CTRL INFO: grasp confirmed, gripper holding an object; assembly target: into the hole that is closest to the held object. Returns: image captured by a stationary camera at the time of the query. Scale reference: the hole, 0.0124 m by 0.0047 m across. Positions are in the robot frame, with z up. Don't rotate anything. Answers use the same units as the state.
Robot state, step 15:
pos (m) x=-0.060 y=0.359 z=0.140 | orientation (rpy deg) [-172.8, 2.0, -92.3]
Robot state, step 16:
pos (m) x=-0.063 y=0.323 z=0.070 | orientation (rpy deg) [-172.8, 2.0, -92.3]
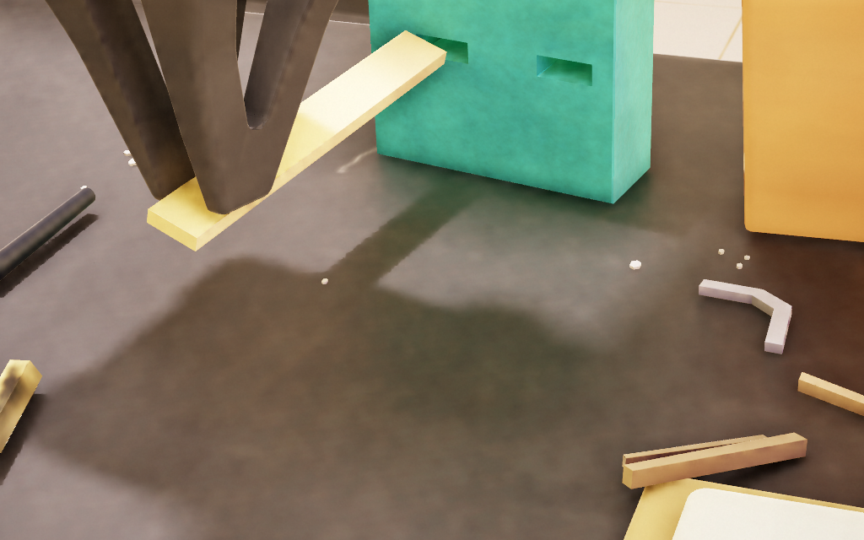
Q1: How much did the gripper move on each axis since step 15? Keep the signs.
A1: x=-0.003 y=-0.036 z=-0.070
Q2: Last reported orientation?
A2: [-172.8, 2.0, -92.3]
